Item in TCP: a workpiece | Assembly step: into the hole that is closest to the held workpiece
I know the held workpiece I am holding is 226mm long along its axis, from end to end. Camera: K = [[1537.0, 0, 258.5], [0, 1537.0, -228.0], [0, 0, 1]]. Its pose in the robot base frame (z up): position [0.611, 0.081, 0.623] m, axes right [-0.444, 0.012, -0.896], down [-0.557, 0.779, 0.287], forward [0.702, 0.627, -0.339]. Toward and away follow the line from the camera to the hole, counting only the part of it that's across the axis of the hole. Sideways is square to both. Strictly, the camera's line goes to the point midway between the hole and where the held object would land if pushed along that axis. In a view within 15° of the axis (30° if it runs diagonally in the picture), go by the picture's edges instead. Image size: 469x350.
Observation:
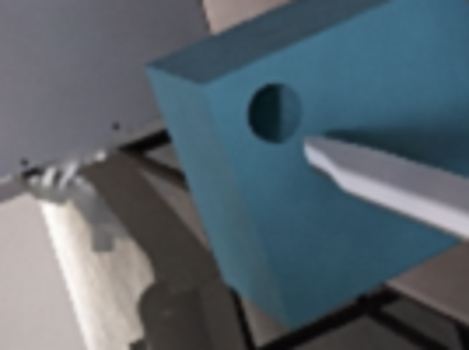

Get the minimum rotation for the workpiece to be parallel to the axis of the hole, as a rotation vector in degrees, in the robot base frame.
[0, 0, 0]
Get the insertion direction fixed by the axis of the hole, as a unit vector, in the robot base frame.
[0.75, 0.66, 0.00]
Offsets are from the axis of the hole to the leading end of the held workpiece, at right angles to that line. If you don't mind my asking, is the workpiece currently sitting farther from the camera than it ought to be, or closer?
farther
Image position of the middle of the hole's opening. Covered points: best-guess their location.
(275, 113)
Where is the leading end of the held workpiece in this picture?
(308, 153)
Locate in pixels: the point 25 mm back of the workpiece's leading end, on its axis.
(368, 177)
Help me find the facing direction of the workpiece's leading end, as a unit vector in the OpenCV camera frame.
[-0.34, 0.09, 0.94]
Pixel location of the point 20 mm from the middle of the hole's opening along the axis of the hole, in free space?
(318, 129)
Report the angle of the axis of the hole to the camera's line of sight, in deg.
20.9
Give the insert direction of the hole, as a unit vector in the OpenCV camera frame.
[-0.33, 0.09, 0.94]
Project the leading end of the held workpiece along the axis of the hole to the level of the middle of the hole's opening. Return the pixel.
(302, 151)
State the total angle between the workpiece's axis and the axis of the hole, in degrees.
0.6
